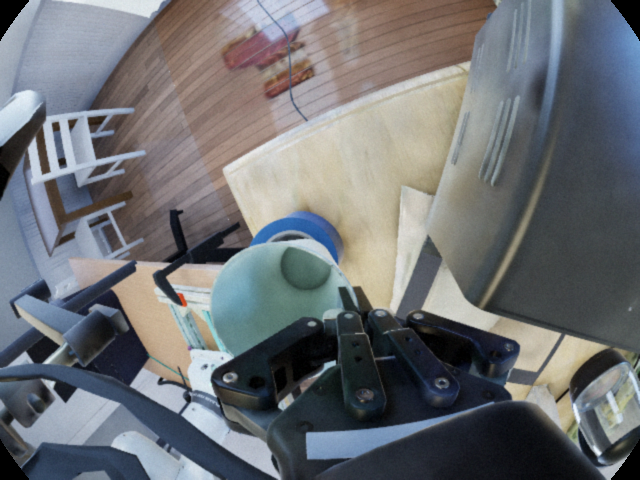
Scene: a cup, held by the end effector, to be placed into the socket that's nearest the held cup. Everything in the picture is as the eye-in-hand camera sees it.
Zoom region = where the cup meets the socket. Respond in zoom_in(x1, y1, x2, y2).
zoom_in(250, 200, 410, 360)
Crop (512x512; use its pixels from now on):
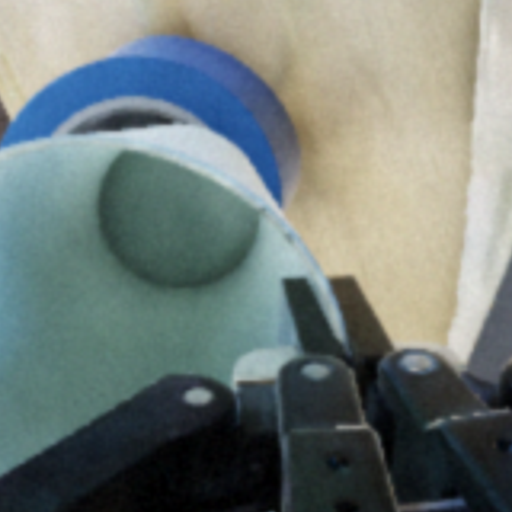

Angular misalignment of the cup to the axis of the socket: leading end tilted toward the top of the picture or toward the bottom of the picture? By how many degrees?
14° up

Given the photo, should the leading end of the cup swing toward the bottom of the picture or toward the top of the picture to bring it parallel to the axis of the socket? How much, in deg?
14° down

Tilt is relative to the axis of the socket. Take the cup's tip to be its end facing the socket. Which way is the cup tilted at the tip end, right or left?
Right

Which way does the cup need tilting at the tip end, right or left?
Left
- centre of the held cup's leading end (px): (179, 208)
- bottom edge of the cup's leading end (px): (181, 289)
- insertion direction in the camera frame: [-0.06, 0.09, 0.99]
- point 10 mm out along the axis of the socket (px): (131, 203)
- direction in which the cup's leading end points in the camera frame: [0.06, -0.15, 0.99]
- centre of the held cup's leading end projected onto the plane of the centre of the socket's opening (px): (179, 208)
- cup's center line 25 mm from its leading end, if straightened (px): (179, 209)
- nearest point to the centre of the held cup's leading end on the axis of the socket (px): (132, 203)
